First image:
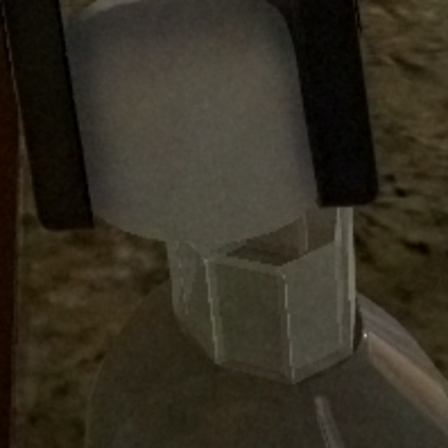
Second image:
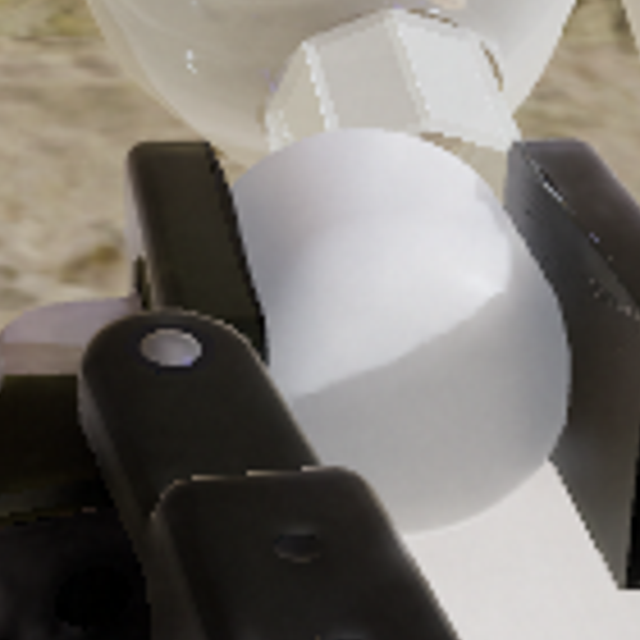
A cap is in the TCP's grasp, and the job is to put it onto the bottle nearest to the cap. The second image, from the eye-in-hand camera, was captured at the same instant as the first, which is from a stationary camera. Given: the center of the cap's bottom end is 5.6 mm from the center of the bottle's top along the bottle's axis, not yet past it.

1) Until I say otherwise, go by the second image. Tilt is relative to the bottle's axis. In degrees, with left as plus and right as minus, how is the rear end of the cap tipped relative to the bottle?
-4°
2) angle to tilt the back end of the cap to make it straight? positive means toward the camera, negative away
-15°
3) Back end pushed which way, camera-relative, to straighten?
Away from the camera.
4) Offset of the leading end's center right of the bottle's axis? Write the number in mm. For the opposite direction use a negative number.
-7.2
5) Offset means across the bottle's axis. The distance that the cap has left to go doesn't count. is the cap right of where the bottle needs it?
no
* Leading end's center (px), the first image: (195, 182)
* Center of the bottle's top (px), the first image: (254, 202)
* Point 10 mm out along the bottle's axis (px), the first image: (249, 141)
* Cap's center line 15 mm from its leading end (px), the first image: (178, 69)
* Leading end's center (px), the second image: (354, 278)
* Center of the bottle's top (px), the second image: (423, 222)
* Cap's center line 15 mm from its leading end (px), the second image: (388, 356)
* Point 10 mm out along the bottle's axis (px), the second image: (447, 295)
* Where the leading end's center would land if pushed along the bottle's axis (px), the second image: (343, 238)
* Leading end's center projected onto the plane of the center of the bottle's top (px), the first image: (199, 215)
